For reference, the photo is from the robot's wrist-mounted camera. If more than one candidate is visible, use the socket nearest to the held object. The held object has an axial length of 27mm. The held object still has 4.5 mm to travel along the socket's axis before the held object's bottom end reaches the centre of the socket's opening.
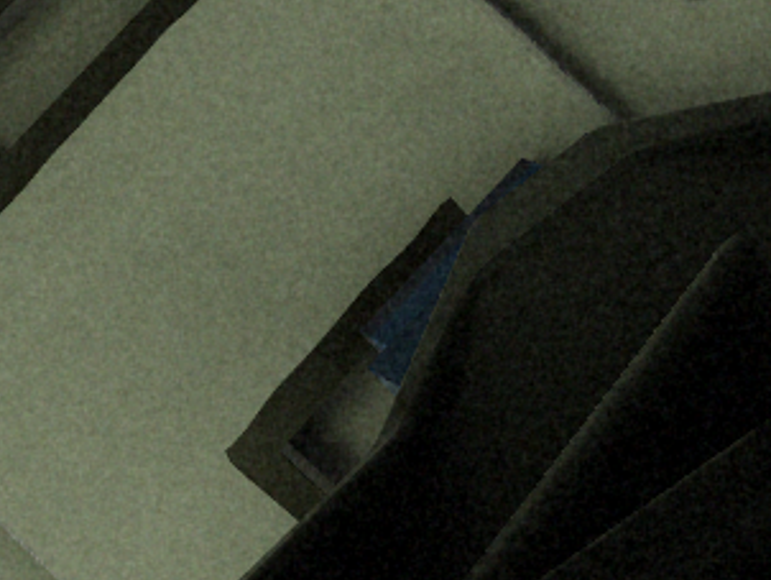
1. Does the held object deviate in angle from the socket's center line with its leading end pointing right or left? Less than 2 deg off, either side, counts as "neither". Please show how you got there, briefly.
Leading end at (479, 283)
10 mm back along its center line: (535, 309)
If it were straight, that would be at (489, 288)
The difference has a component of 46.3 px right
At about 15.08 px/mm, that's 46.3 / 15.08 = 3.1 mm
Its tail end leans asin(3.1 / 10) = 18° that way, so its leading end points left
Final answer: left
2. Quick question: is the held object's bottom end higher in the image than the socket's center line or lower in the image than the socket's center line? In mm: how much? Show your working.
Leading end at (479, 283), socket at (418, 398)
Gap along the axis ≈ 4.5 mm
Pushed straight in, it lands at (474, 281)
Its miss has a component of 117.5 px toward the top of the picture
Scale that way ≈ 14.4 px/mm
Offset = 117.5 / 14.4 = 8.2 mm
Final answer: higher, 8.2 mm
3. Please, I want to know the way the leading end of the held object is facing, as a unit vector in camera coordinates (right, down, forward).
[-0.39, 0.05, 0.92]
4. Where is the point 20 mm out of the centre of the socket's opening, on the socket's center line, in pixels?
(432, 426)
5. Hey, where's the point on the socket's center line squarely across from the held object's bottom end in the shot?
(421, 404)
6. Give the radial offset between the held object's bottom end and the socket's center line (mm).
9.1 mm
